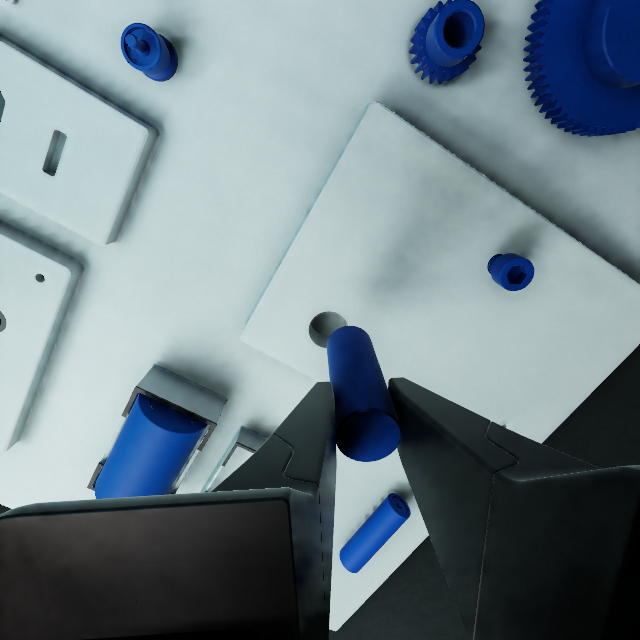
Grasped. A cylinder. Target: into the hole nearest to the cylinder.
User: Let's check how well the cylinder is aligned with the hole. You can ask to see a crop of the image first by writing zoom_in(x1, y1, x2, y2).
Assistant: zoom_in(250, 230, 500, 480)
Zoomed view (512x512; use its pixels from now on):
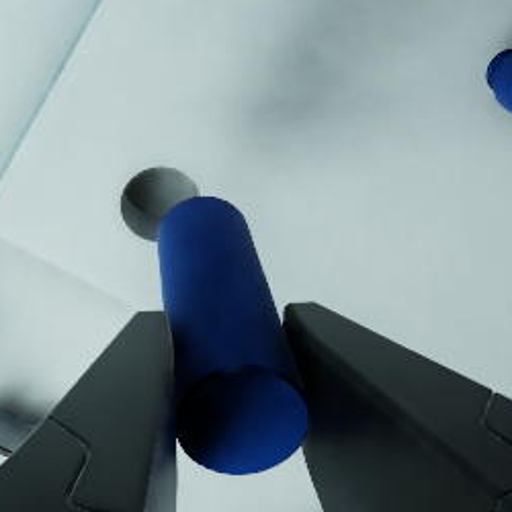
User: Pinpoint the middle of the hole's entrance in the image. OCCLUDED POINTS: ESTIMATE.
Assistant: (161, 205)
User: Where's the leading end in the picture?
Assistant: (202, 237)
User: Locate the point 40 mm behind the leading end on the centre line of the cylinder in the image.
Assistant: (233, 376)
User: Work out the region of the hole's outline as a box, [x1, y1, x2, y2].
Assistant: [120, 167, 202, 242]
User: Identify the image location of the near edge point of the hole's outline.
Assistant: (156, 167)
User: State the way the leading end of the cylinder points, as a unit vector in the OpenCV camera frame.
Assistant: [-0.03, -0.38, 0.92]
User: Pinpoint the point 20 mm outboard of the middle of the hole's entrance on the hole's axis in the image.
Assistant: (163, 248)
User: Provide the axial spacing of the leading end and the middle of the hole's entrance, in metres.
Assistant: 0.0253 m
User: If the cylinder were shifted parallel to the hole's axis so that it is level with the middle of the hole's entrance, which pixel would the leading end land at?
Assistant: (194, 183)
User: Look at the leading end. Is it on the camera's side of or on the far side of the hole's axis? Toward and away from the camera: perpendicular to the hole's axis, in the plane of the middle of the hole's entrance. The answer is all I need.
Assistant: camera's side
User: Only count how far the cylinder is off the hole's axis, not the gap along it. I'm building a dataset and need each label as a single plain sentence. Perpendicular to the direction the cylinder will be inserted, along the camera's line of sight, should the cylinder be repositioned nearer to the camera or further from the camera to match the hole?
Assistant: It should be repositioned further from the camera.
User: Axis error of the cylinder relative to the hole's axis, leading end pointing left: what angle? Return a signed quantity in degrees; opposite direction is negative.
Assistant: 1
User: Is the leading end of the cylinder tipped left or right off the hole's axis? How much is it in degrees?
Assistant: left, 1°
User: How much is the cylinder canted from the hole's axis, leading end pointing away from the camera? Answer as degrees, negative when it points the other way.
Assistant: -1
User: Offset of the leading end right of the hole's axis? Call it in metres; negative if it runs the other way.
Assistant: 0.0071
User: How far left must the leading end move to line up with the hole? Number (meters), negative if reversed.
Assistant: 0.0071
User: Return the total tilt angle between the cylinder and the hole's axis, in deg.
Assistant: 2°
